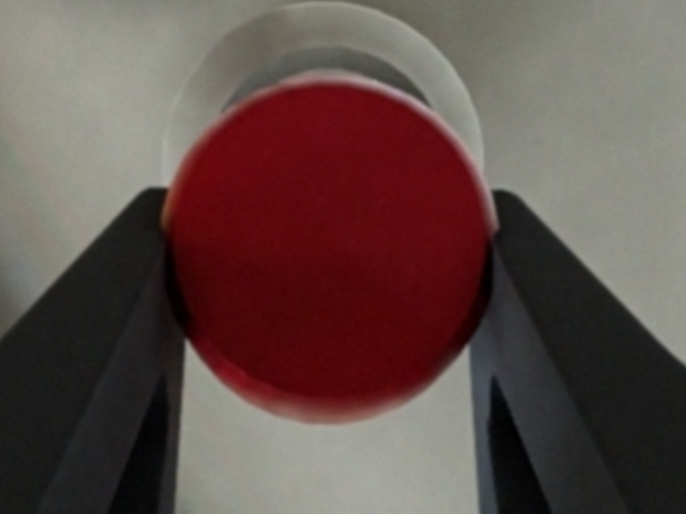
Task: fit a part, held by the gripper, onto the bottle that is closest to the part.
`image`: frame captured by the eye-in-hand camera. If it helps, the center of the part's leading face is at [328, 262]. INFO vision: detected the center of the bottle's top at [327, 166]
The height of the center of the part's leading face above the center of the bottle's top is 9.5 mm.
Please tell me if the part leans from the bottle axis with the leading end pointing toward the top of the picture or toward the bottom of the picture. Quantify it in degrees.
12° down
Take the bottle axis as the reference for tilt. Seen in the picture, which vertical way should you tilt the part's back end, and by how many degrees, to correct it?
Down, 12°
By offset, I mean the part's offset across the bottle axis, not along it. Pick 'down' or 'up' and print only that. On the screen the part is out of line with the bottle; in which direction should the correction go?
up
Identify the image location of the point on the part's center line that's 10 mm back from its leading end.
[329, 245]
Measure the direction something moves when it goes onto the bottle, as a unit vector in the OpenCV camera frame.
[-0.02, 0.11, 0.99]
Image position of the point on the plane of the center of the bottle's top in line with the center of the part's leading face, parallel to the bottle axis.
[327, 254]
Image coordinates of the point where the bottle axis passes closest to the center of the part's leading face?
[329, 167]
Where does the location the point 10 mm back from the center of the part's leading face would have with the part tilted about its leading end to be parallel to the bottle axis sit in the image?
[329, 273]
